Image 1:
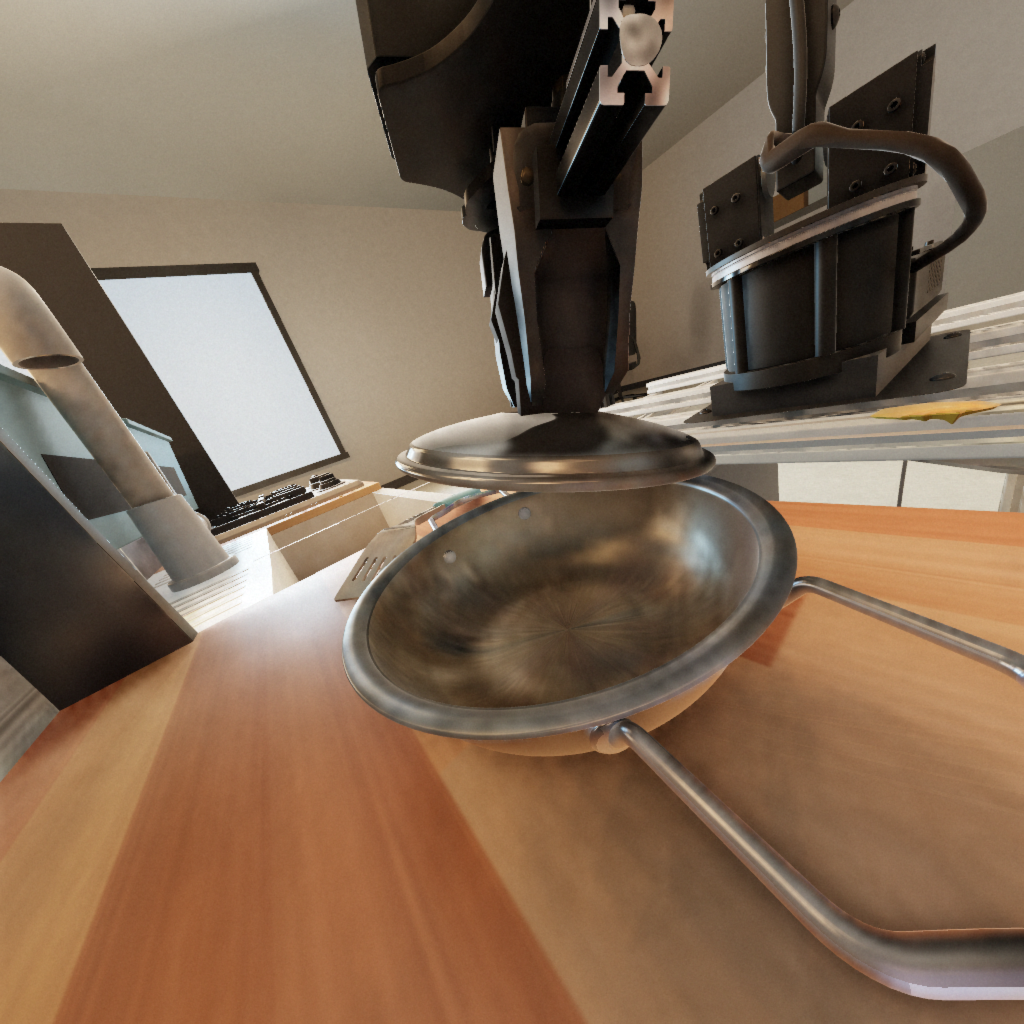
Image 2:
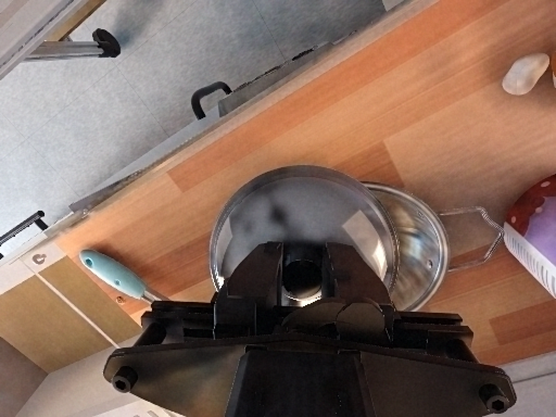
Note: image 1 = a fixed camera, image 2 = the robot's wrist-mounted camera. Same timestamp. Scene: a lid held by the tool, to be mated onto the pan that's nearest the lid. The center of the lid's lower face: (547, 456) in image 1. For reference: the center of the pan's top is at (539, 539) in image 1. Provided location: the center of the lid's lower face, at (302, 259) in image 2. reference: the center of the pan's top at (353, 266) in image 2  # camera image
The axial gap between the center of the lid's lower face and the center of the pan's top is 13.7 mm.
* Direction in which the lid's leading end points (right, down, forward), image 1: [0.02, 0.95, 0.31]
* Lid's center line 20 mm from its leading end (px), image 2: (302, 275)
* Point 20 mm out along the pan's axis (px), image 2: (358, 292)
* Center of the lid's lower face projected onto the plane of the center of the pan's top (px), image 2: (303, 243)
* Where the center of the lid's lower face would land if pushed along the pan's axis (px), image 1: (558, 495)

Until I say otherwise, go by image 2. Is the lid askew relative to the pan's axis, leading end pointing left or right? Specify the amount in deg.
Left, 3°

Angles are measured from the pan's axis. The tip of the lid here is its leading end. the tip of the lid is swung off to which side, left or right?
left

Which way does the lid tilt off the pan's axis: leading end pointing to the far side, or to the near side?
Far side

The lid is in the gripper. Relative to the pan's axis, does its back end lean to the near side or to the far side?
Near side

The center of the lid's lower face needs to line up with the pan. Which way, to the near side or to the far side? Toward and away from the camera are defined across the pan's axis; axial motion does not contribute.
Far side

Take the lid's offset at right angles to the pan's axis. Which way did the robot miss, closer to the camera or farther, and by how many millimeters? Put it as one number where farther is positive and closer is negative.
-16.3 mm

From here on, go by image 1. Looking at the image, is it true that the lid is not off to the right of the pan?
No
